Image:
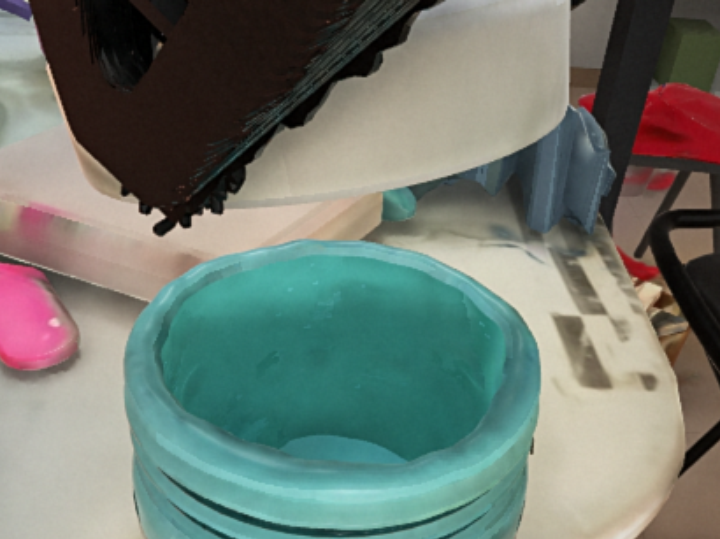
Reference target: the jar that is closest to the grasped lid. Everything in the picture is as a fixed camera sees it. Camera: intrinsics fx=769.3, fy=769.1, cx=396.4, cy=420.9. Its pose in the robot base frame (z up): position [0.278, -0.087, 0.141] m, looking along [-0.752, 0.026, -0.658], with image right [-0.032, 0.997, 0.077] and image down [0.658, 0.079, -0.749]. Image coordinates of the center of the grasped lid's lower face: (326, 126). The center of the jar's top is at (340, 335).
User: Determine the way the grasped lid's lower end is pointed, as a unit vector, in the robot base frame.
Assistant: [0.11, 0.19, -0.97]

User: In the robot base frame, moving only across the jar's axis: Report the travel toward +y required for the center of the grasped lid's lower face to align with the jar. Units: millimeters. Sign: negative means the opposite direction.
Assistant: 3.7

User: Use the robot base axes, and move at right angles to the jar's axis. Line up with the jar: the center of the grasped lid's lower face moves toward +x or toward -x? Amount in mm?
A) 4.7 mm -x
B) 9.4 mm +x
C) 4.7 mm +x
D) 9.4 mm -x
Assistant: B

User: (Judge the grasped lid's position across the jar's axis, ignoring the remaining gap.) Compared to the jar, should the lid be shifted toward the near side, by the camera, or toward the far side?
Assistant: Toward the near side, 9.7 mm.

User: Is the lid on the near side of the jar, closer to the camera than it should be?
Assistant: No

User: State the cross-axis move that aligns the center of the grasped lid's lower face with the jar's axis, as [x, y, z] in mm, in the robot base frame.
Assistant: [9.4, 3.7, 0.0]

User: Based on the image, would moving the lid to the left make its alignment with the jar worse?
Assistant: Yes

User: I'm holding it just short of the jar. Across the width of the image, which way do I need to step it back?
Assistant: To the right.

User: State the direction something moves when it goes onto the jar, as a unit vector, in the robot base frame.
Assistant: [0.00, 0.00, -1.00]

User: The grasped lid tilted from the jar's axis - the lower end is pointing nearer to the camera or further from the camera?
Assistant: Nearer

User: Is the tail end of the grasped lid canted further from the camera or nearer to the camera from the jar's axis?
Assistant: Further

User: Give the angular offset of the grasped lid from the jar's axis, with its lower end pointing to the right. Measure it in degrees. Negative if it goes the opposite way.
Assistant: 10.6

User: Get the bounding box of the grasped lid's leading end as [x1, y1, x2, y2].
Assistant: [83, 72, 568, 209]

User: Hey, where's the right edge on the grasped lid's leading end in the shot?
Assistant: (561, 94)

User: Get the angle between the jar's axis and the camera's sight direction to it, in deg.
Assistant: 54.9°

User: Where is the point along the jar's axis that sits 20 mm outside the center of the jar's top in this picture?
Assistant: (344, 222)

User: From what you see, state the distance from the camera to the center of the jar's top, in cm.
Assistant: 12.6 cm

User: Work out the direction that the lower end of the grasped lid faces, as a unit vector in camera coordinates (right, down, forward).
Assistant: [0.11, 0.82, 0.56]

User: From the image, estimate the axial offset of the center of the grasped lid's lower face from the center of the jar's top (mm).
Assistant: 30.1 mm

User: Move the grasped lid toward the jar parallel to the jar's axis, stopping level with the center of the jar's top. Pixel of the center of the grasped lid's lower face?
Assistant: (323, 302)

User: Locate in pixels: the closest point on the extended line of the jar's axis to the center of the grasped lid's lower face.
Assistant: (346, 154)
